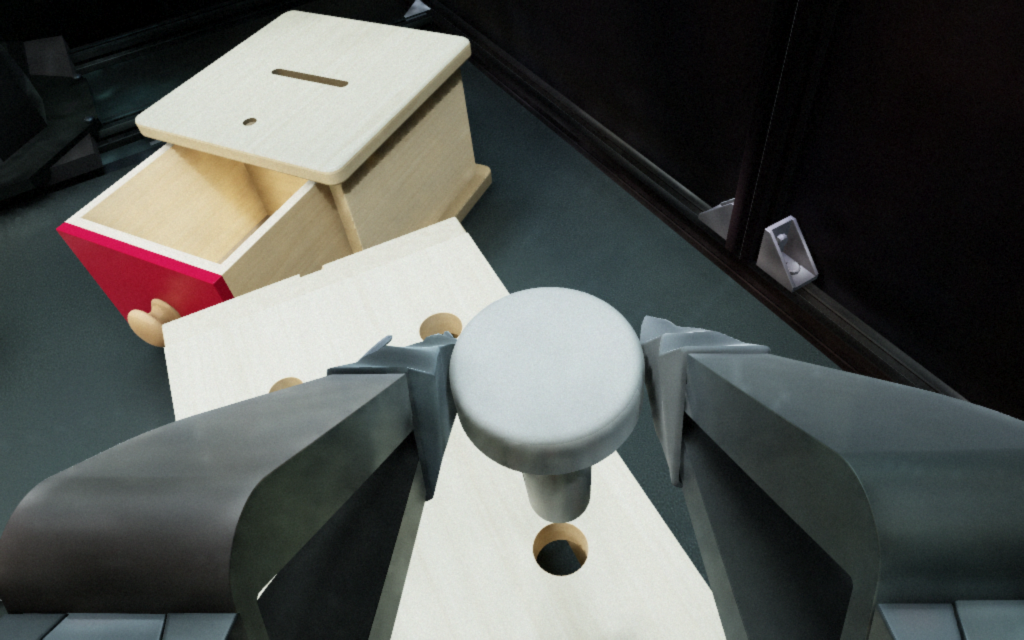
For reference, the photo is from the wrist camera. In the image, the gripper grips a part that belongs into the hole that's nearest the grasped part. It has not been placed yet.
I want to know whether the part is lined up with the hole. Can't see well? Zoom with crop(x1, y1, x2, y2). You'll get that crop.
crop(410, 290, 760, 640)
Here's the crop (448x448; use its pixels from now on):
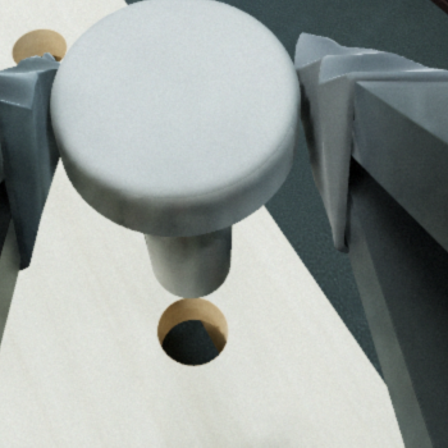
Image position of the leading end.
[191, 261]
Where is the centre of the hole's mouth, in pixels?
[192, 330]
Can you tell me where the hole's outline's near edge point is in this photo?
[195, 365]
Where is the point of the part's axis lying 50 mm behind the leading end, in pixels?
[175, 107]
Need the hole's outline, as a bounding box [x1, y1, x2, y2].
[157, 297, 228, 365]
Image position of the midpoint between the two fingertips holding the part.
[175, 66]
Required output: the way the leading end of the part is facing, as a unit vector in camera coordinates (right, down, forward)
[0.10, 0.62, 0.78]
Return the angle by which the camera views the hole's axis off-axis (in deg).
23°
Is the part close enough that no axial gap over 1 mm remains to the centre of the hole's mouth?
no
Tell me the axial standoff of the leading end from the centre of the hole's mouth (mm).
42.1 mm
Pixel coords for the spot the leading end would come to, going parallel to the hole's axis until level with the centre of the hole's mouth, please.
[197, 352]
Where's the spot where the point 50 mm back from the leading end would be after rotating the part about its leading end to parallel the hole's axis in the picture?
[178, 91]
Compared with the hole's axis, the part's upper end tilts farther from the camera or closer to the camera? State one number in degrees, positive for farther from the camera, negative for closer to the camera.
-3
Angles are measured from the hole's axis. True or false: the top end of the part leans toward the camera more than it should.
True
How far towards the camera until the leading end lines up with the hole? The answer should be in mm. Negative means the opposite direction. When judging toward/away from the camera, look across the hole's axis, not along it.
-4.9
